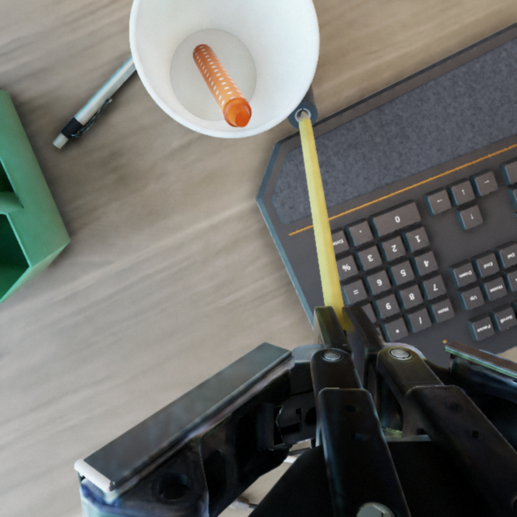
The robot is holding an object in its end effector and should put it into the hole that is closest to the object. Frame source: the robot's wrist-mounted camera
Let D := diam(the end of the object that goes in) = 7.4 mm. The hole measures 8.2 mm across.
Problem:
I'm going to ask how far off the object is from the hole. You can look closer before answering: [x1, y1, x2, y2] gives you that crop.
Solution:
[260, 50, 360, 150]
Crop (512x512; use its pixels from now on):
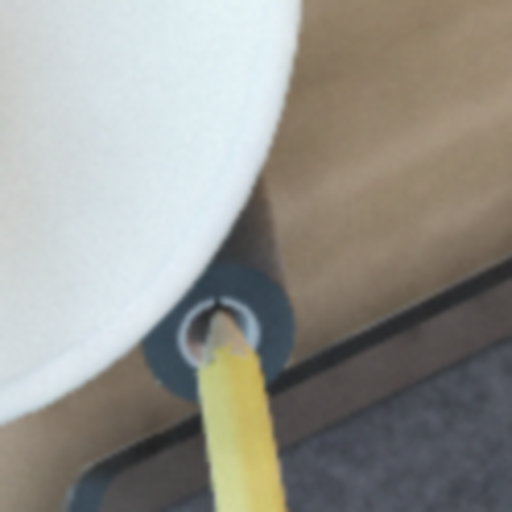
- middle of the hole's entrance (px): (218, 336)
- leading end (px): (218, 301)
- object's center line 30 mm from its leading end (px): (241, 445)
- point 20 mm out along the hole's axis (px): (231, 419)
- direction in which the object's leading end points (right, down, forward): [-0.02, -0.75, 0.67]
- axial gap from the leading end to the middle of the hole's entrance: 6 mm
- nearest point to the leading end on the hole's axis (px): (222, 359)
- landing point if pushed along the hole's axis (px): (214, 278)
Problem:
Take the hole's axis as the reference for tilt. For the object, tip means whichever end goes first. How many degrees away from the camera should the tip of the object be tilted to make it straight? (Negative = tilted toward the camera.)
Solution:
3°
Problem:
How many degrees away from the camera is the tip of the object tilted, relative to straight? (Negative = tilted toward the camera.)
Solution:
-3°
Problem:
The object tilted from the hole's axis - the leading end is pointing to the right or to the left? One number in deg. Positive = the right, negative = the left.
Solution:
0
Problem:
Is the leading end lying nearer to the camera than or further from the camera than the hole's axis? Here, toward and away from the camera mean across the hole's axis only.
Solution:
nearer
